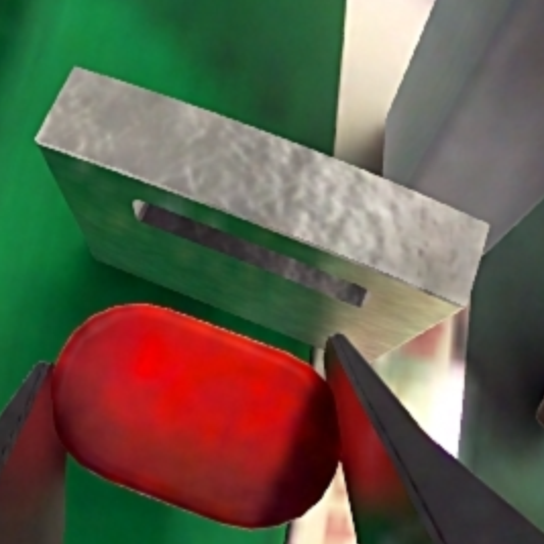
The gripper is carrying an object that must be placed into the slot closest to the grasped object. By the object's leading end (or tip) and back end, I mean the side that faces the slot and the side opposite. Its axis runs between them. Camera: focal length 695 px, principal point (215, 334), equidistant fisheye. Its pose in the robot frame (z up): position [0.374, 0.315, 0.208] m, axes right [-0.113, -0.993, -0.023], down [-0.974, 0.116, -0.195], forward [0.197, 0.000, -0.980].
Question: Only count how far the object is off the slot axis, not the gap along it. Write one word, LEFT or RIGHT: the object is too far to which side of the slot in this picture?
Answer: RIGHT

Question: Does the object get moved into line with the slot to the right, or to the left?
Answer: left

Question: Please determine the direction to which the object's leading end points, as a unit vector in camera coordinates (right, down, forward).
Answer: [0.35, -0.92, 0.17]

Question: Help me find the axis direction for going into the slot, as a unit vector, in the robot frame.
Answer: [0.88, -0.48, 0.00]

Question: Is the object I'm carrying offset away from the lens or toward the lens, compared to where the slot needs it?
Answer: It's offset toward the lens.

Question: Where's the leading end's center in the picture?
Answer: (227, 334)

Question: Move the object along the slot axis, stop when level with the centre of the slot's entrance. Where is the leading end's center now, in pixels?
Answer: (271, 224)

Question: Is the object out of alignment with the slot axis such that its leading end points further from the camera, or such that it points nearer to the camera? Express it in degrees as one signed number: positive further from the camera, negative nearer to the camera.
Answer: 0

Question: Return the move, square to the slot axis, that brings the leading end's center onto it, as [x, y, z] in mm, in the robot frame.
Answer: [1.9, 3.4, -23.4]

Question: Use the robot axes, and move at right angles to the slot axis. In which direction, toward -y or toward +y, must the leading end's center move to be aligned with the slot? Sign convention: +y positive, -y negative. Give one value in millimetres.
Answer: 3.4

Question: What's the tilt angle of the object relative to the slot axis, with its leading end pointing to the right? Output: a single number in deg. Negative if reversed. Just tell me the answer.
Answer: -1

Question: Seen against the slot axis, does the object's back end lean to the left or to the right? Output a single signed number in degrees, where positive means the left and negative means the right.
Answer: -1

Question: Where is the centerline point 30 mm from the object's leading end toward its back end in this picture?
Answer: (171, 482)

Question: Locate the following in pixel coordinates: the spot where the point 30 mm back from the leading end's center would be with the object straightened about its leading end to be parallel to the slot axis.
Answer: (167, 480)

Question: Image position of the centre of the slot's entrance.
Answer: (250, 253)

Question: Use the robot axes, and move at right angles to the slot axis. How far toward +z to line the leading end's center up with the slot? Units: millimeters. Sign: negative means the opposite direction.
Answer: -23.4
